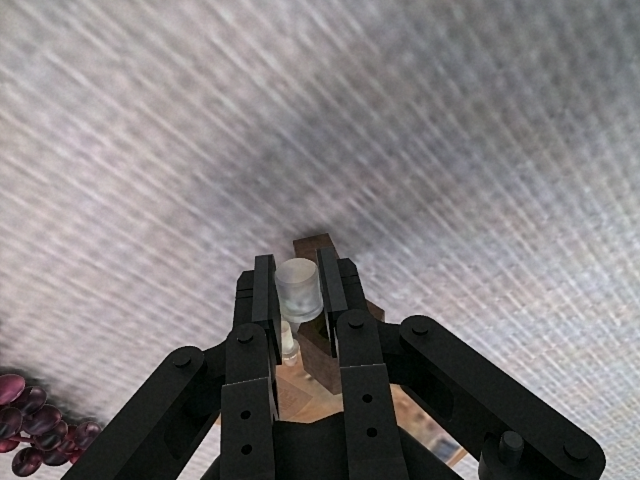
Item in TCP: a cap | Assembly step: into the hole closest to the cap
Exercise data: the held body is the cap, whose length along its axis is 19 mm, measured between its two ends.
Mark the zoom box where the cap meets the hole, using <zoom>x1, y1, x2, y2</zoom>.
<zoom>220, 220, 410, 410</zoom>
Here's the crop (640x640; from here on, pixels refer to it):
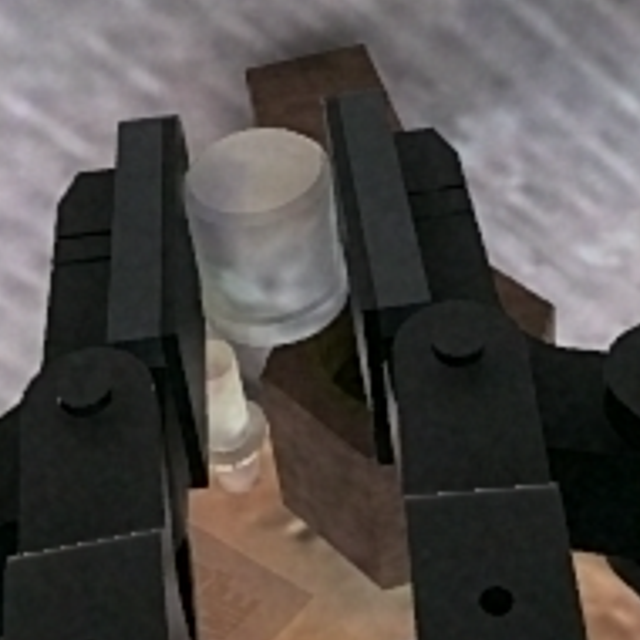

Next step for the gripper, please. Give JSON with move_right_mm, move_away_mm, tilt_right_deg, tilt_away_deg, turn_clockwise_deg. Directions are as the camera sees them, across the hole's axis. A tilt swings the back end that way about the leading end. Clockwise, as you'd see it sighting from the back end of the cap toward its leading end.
{"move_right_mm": 14.8, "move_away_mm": 0.6, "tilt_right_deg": -1, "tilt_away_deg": -4, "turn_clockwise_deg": 0}
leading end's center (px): (275, 294)
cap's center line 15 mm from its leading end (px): (260, 193)
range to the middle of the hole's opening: 19.2 cm
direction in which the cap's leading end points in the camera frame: [0.09, 0.82, 0.56]
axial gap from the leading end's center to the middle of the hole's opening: 1.13 cm
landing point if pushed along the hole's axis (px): (286, 360)
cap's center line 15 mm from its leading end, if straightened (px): (258, 199)
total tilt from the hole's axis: 3.8°
